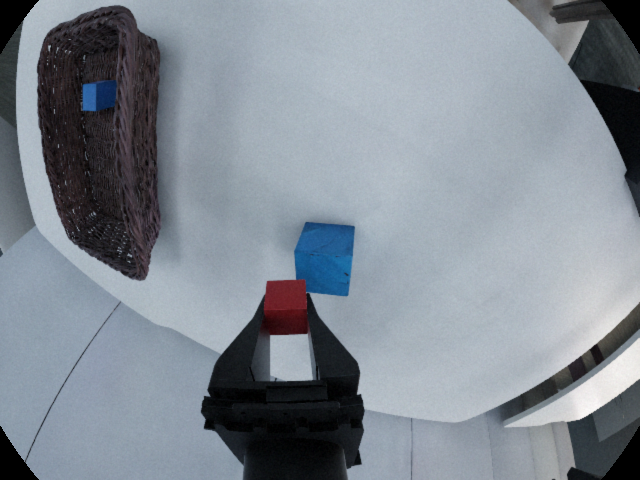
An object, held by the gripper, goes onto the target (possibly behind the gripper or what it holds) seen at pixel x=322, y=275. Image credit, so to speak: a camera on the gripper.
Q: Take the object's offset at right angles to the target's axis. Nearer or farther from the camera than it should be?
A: nearer
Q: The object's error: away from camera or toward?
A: Toward the camera.
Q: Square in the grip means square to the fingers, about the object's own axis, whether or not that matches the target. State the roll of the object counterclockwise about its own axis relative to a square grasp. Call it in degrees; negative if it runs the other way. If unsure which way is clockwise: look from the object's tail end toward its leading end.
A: 0
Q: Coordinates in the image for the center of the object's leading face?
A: (287, 293)
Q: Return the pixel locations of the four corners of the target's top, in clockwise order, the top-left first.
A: (293, 250), (353, 256), (348, 297), (296, 291)
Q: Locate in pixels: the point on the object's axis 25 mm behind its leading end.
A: (287, 319)
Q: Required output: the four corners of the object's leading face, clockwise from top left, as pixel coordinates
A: (266, 280), (305, 278), (306, 305), (271, 306)
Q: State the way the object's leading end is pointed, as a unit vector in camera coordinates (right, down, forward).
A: [-0.09, -0.56, 0.82]
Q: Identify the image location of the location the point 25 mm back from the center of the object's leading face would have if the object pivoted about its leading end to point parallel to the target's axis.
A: (278, 318)
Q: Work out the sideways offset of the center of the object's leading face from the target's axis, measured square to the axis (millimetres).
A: 24.4 mm
